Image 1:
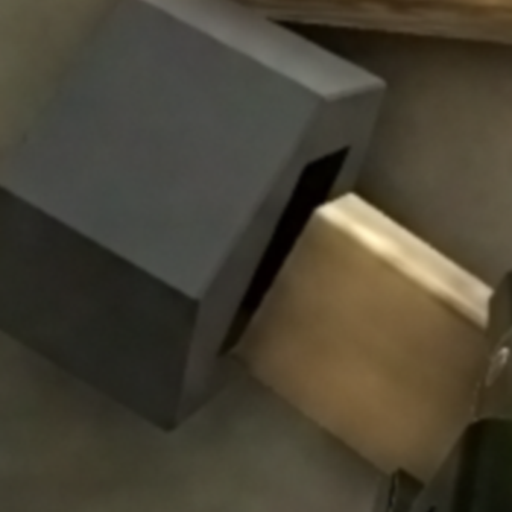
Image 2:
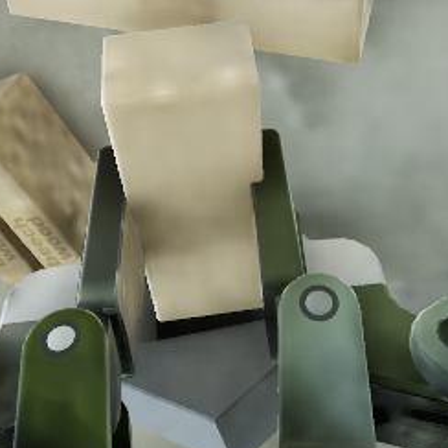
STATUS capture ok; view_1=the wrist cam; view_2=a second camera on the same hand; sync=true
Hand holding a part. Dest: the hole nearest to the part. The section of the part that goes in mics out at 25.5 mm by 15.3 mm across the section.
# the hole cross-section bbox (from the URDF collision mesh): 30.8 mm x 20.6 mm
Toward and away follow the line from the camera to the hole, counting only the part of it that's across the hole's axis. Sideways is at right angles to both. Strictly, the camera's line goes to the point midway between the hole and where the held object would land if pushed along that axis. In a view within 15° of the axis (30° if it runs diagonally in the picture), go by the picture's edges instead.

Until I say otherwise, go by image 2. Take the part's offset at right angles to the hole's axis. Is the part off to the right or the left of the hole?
It's off to the right.

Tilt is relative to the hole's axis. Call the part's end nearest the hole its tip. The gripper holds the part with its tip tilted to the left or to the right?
The tip is tilted to the left.

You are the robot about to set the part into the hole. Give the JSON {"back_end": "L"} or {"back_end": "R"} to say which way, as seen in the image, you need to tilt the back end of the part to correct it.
{"back_end": "L"}

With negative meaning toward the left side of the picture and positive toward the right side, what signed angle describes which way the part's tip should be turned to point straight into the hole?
+4°

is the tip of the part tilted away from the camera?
yes

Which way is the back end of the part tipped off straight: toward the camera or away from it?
The back end is tipped toward the camera.

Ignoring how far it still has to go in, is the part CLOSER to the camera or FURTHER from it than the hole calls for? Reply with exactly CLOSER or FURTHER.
CLOSER

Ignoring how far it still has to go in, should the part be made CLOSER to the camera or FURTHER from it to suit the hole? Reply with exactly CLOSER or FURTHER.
FURTHER

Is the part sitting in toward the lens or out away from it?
in
